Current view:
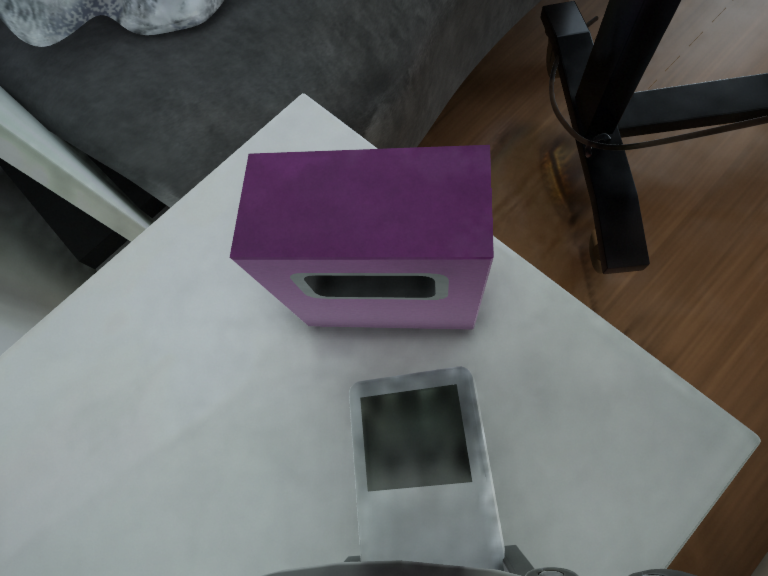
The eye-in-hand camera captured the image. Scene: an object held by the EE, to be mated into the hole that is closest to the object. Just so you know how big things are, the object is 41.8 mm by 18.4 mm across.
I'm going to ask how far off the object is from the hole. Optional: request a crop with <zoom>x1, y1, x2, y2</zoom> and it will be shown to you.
<zoom>170, 116, 630, 576</zoom>
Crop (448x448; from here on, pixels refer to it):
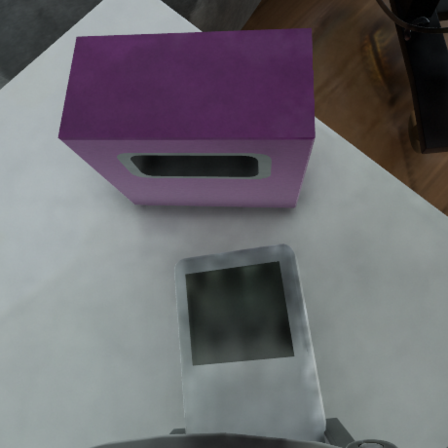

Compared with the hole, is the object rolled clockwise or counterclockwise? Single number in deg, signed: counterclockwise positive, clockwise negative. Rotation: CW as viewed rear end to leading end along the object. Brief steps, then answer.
Across its leading end, its midline runs from x=181, y=261 to x=291, y=245
Matched to the hole, that would run from x=179, y=260 to x=291, y=246
So it's rolled about 8° counterclockwise
So: 8

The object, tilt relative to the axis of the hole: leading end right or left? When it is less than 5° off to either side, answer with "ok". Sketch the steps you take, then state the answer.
Leading end at x=234, y=253
50 mm back along its center line: x=254, y=415
If it were straight, that would be at x=229, y=414
The difference has a component of 24.5 px right
At about 3.22 px/mm, that's 24.5 / 3.22 = 7.6 mm
Its rear end leans asin(7.6 / 50) = 9° that way, so its leading end points left
So: left

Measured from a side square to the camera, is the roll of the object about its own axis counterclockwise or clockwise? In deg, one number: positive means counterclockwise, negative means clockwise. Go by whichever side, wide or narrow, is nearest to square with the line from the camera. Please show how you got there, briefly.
Across its leading end, its midline runs from x=181, y=261 to x=291, y=245
Square to the camera, that would run from x=178, y=259 to x=291, y=246
So it's rolled about 11° counterclockwise
So: 11

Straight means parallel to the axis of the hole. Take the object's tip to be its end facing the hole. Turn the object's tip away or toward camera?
toward

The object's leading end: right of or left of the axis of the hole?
right

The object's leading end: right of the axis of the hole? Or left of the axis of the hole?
right
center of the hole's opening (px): x=196, y=166
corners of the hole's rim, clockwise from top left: x=126, y=155, x=257, y=155, x=258, y=177, x=144, y=175
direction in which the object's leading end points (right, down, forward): [-0.10, -0.93, 0.36]
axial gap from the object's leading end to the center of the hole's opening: 32.2 mm
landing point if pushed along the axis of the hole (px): x=237, y=167
